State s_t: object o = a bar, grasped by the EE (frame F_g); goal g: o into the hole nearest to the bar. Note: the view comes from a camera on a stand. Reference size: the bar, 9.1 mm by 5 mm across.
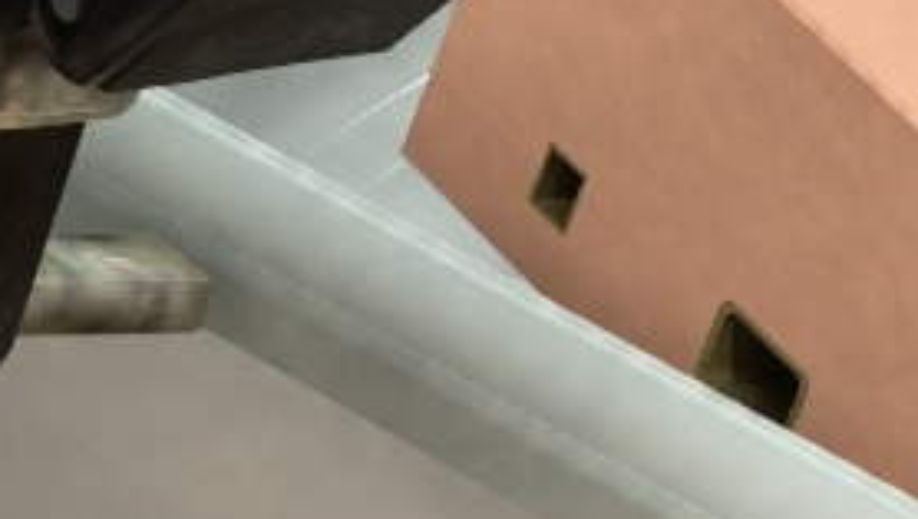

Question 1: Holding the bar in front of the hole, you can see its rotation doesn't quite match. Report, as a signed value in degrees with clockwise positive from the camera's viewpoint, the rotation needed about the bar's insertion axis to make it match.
+7 degrees
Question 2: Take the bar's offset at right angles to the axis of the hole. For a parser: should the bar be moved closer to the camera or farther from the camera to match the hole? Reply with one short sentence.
It should be moved farther from the camera.
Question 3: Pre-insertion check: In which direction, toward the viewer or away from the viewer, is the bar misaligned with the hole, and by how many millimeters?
Toward the viewer, 4.5 mm
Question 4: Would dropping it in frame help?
Yes
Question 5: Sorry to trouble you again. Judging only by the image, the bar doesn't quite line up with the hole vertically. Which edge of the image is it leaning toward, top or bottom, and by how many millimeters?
Top, 7.9 mm
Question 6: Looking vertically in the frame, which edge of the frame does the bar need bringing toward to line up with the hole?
The bottom edge
